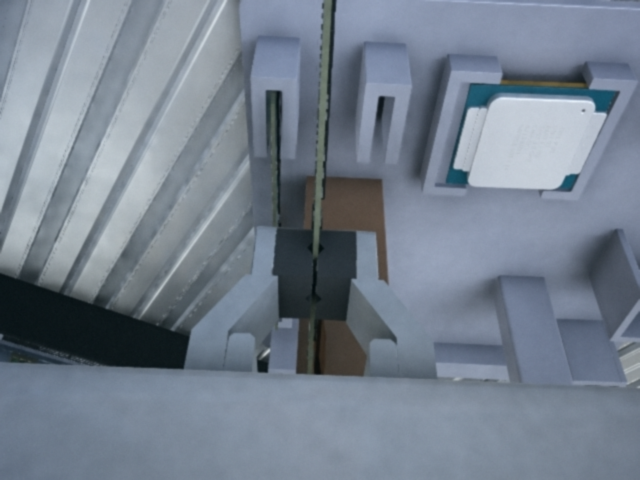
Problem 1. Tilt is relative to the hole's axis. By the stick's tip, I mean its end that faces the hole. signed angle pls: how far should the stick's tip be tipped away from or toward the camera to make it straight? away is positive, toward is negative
+1.7°

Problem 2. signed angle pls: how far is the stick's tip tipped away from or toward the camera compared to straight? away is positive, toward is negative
-1.7°

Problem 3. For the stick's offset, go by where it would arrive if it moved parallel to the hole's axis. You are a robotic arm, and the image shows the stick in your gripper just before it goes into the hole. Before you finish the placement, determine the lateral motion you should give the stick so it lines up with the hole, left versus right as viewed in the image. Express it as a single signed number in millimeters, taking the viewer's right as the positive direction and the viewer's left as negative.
+3 mm

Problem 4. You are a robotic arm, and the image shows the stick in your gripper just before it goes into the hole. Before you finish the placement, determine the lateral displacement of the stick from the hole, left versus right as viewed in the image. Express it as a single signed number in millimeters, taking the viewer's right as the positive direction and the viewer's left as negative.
-3 mm
